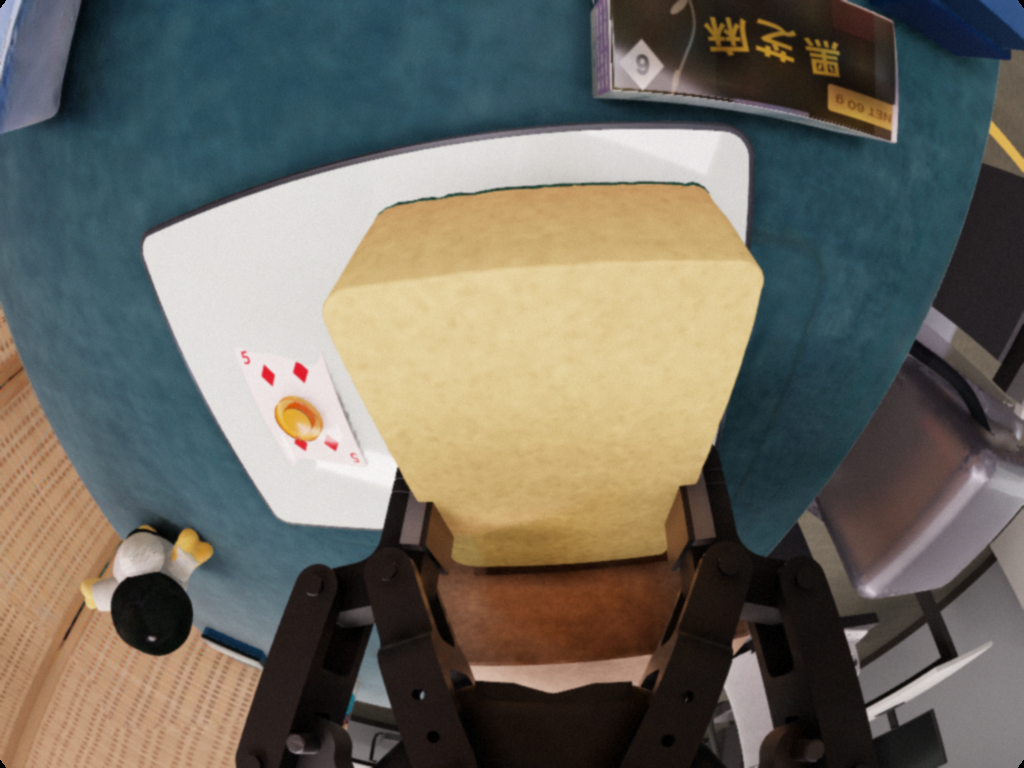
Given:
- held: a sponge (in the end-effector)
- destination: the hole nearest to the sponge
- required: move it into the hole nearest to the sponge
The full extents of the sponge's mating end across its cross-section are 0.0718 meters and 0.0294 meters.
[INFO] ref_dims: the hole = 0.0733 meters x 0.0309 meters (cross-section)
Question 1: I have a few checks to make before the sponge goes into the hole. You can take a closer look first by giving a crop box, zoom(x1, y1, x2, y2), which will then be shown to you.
zoom(370, 60, 920, 610)
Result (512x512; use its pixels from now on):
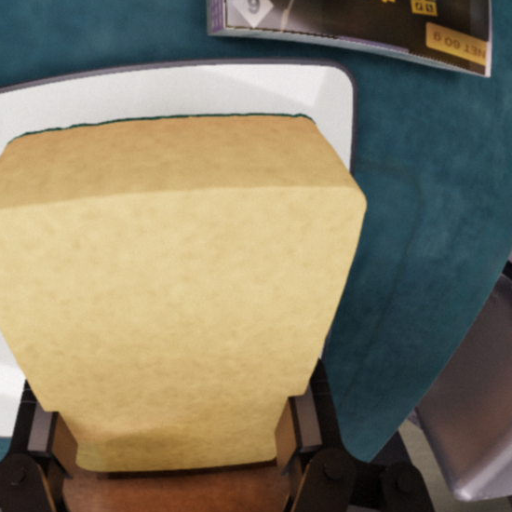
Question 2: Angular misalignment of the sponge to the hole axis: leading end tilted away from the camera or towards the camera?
Away
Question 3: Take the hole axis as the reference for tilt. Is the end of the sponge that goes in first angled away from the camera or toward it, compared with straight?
away
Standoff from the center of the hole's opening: 5.2 mm
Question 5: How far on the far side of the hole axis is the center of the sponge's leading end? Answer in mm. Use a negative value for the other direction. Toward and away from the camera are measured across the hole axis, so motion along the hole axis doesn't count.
0.0
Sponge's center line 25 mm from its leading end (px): (177, 401)
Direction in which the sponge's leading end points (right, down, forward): [0.12, 0.68, 0.73]
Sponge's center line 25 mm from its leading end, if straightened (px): (176, 387)
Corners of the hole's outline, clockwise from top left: (101, 416), (278, 402), (296, 463), (96, 479)
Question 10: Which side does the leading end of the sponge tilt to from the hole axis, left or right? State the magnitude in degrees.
0 deg
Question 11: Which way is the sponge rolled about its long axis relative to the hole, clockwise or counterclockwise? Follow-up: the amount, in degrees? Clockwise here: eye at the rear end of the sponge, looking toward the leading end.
1 deg clockwise
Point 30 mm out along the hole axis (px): (194, 387)
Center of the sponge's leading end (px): (178, 433)
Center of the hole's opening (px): (194, 441)
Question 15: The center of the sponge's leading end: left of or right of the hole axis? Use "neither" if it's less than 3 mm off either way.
Left
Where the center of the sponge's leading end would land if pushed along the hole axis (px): (179, 441)
